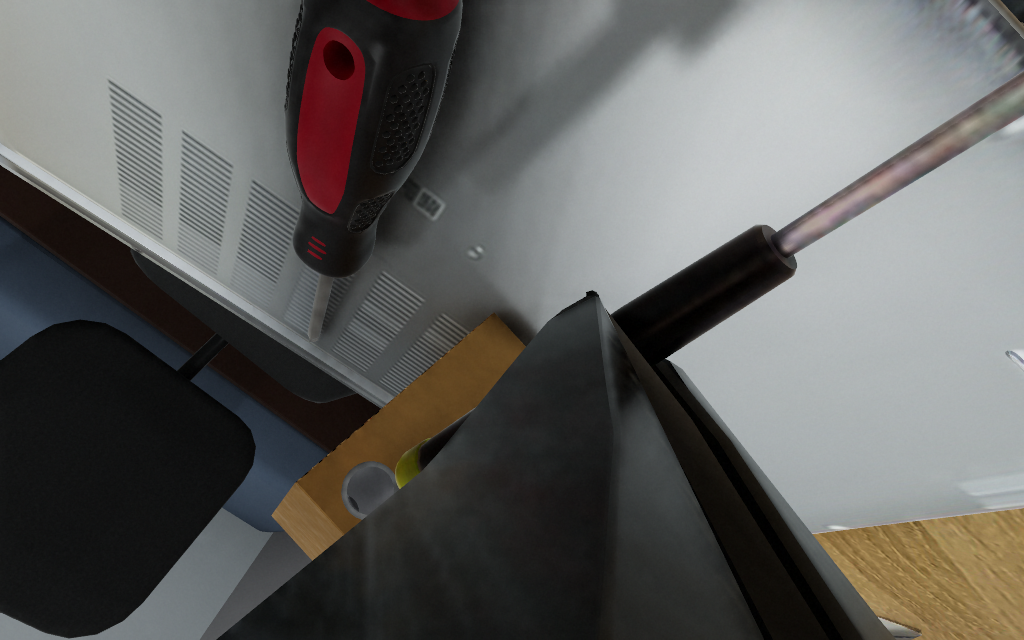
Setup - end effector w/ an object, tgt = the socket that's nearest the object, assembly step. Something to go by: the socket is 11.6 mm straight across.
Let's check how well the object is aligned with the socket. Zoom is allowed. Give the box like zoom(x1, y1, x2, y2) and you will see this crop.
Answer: zoom(330, 430, 460, 560)
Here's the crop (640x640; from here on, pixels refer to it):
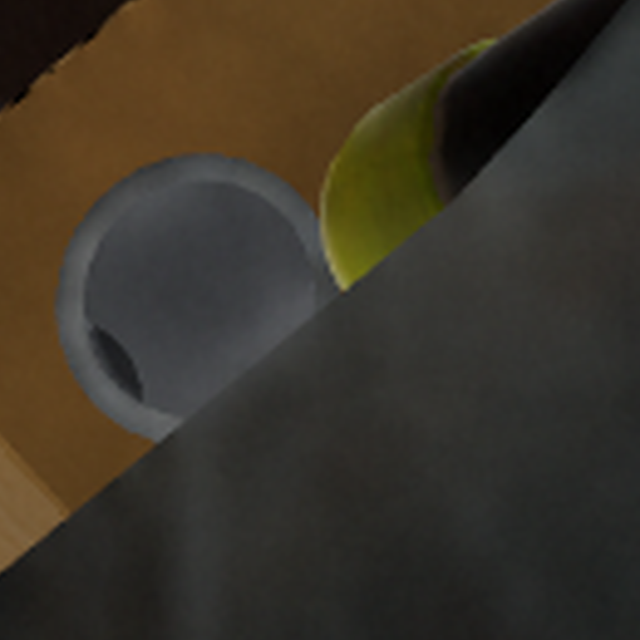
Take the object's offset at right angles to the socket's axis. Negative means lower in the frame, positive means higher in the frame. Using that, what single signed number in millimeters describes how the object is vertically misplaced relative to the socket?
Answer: -1.4 mm
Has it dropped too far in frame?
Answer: Yes
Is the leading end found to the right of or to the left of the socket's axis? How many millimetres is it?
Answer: right, 3.2 mm
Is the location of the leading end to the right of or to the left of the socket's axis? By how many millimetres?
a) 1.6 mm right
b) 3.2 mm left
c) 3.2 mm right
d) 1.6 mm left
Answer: c
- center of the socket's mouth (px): [201, 296]
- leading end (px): [412, 230]
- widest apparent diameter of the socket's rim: 240 px
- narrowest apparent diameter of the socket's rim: 228 px
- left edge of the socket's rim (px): [84, 283]
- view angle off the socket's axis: 18 degrees
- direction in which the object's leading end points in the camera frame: [-0.58, 0.48, 0.66]
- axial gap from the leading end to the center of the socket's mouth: 23.6 mm
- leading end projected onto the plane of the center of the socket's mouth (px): [261, 331]
